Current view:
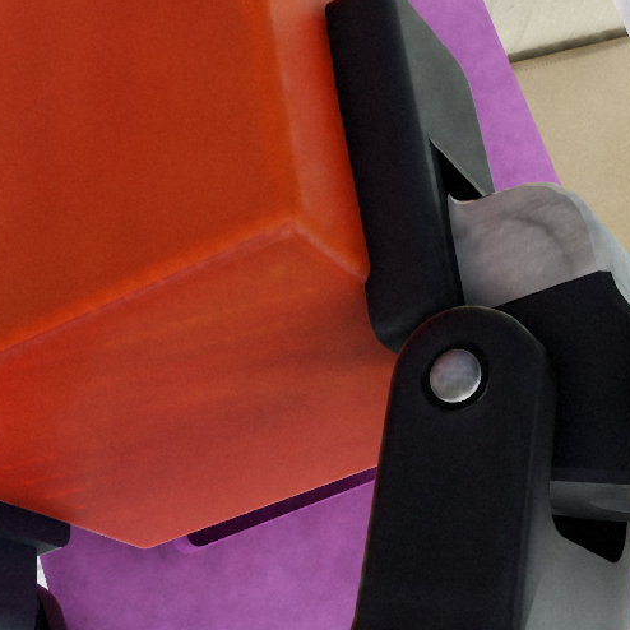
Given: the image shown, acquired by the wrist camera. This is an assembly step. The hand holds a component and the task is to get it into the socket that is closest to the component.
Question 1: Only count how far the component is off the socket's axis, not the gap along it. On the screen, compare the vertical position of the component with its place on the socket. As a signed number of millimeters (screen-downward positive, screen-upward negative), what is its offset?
+2 mm
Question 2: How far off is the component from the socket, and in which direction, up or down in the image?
2 mm down
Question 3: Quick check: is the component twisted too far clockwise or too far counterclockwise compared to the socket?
clockwise
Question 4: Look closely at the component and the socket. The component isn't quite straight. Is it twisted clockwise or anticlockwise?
clockwise
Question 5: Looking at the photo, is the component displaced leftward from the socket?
Yes
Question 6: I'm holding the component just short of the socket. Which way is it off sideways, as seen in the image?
Left.
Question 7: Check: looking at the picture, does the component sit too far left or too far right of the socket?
Too far left
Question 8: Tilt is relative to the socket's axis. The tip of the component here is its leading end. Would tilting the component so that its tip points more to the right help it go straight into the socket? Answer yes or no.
no
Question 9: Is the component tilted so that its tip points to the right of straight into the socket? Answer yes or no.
yes
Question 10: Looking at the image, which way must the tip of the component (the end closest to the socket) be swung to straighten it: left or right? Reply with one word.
left
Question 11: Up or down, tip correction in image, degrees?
Up 12.1°
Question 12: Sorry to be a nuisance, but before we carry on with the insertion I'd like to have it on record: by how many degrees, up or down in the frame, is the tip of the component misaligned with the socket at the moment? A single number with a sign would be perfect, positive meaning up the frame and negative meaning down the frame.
-12.1°
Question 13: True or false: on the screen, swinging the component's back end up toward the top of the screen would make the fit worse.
True
